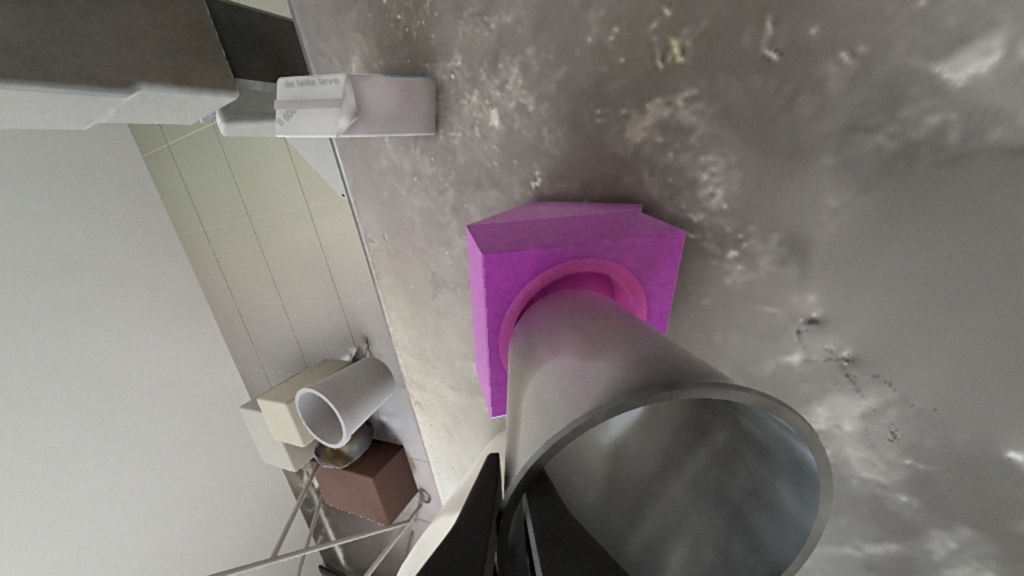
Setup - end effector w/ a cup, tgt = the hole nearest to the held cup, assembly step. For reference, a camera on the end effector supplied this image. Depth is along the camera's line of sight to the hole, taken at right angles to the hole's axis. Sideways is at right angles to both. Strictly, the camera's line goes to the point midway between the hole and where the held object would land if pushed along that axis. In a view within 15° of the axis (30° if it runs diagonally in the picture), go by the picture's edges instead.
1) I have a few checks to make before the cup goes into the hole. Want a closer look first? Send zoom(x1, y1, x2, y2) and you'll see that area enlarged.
zoom(450, 136, 890, 576)
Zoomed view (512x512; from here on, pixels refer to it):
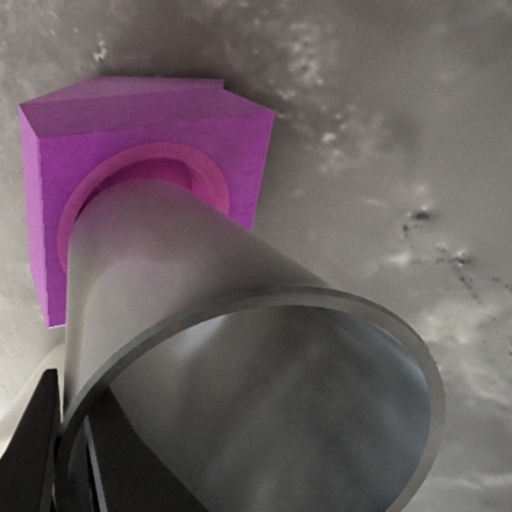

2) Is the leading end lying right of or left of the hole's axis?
left

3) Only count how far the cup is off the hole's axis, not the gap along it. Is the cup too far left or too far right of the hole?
left

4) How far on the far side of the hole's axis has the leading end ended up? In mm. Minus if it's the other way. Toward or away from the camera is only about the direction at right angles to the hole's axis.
-4.4

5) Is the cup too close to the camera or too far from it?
Too close

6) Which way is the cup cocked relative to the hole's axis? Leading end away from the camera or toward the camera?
away

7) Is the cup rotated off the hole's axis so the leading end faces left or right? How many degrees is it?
right, 4°

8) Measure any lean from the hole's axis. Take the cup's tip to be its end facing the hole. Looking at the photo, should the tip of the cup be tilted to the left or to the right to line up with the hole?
To the left.

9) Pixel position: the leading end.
(139, 243)

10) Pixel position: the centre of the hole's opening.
(146, 229)

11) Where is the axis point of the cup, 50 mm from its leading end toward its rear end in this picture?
(178, 318)

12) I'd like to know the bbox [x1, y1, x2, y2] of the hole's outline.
[72, 157, 216, 291]

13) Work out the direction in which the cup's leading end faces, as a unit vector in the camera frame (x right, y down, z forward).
[-0.09, -0.31, 0.95]

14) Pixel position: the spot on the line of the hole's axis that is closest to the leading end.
(156, 241)

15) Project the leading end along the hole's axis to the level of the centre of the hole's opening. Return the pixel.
(130, 231)

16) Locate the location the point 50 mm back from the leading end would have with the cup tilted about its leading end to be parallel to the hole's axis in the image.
(202, 331)
